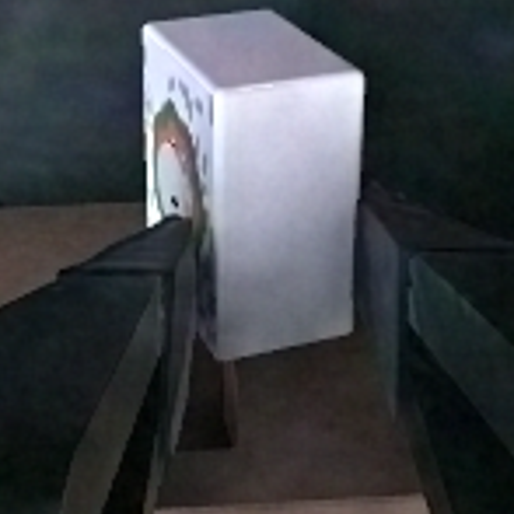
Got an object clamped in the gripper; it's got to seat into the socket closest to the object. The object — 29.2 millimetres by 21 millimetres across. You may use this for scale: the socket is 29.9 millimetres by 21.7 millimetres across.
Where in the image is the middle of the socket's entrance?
[158, 379]
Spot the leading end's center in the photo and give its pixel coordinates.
[245, 295]
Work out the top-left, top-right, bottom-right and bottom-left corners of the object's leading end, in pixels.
[147, 259], [268, 237], [356, 336], [216, 366]
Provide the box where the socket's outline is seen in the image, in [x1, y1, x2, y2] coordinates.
[75, 314, 244, 457]
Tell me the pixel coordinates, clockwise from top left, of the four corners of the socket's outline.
[86, 321], [228, 314], [244, 448], [75, 457]
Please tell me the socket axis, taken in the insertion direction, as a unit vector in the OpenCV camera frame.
[0.01, 0.91, 0.42]
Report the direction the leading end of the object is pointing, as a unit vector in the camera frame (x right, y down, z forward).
[0.00, 0.93, 0.37]
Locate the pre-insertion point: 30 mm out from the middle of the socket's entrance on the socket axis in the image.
[150, 192]
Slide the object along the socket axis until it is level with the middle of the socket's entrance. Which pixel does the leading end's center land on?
[245, 366]
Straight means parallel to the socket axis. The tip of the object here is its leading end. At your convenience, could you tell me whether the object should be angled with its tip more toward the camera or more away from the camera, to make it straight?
Away
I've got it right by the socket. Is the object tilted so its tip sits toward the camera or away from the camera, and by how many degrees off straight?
Tip toward the camera, 3°
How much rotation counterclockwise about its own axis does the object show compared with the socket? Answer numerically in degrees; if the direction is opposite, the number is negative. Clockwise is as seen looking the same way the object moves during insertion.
+17
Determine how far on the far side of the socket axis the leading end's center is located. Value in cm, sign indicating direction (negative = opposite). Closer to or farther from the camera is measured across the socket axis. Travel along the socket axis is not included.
+0.23
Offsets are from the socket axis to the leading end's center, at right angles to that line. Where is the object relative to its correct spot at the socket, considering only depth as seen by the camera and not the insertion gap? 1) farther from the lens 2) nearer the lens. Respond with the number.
1
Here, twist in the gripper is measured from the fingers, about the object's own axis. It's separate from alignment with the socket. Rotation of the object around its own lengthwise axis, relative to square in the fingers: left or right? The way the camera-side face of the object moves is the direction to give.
right
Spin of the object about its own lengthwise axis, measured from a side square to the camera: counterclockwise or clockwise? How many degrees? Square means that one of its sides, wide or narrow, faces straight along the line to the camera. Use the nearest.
22° counterclockwise
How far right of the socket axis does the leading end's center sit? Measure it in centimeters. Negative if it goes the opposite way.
+1.24
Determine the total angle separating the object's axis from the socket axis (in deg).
3
